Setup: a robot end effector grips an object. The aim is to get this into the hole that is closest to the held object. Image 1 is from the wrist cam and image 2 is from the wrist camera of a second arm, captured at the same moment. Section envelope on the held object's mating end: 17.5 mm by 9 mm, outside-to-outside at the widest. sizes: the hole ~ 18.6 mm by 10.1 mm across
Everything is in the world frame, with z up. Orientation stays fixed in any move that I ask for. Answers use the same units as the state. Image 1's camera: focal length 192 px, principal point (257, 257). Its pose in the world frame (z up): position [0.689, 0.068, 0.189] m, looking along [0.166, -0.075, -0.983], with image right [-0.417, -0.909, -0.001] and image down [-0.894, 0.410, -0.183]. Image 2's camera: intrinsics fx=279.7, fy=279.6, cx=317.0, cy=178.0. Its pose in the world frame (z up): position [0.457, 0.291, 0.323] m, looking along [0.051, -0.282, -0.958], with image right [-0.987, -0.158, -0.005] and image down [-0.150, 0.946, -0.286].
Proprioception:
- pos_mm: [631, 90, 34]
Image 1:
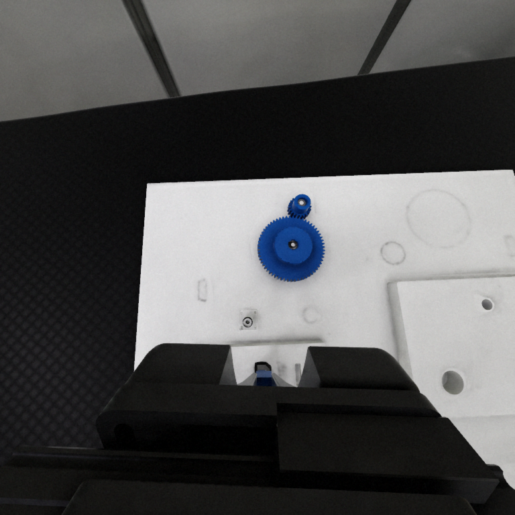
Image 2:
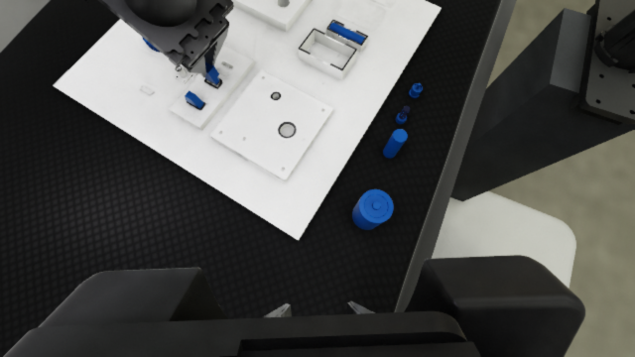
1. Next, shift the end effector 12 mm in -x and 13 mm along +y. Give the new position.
[619, 103, 34]
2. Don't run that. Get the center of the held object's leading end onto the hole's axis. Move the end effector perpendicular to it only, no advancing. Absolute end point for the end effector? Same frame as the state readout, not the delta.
[633, 89, 34]
